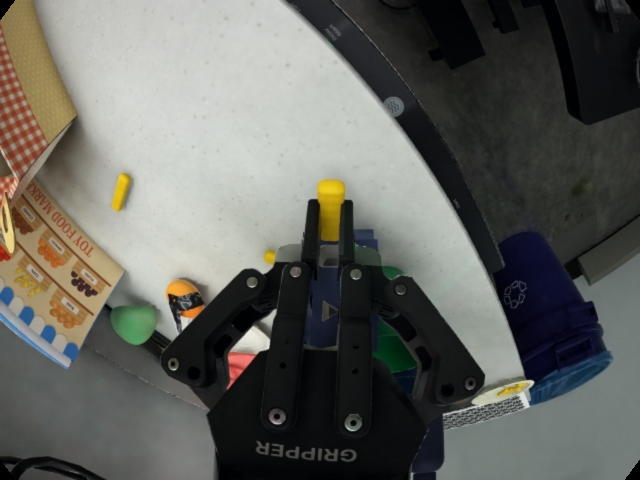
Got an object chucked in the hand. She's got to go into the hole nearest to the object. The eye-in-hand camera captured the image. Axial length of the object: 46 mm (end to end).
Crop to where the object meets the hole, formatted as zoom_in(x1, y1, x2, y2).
zoom_in(250, 160, 380, 290)
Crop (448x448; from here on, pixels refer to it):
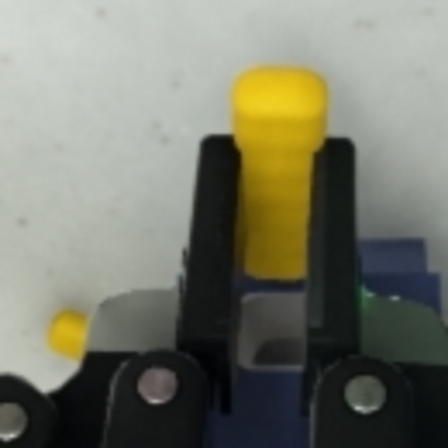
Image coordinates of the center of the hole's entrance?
(278, 330)
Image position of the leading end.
(277, 264)
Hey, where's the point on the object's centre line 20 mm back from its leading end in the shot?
(278, 194)
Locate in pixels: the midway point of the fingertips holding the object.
(279, 172)
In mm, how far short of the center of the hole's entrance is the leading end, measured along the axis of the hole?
3.7 mm
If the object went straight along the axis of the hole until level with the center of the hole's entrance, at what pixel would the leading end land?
(279, 271)
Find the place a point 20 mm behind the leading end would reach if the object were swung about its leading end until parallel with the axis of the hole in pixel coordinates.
(263, 219)
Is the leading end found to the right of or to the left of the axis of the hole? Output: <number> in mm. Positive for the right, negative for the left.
3.6
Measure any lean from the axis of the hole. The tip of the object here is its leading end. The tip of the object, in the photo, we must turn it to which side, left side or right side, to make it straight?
right
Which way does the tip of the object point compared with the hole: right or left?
Left
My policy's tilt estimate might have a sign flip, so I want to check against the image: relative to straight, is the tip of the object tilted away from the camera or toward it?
The tip is tilted toward the camera.
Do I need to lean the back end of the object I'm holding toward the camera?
Yes.
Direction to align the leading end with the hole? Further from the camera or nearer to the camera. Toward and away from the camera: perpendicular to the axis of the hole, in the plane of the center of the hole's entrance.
Nearer
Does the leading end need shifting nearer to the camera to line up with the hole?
Yes
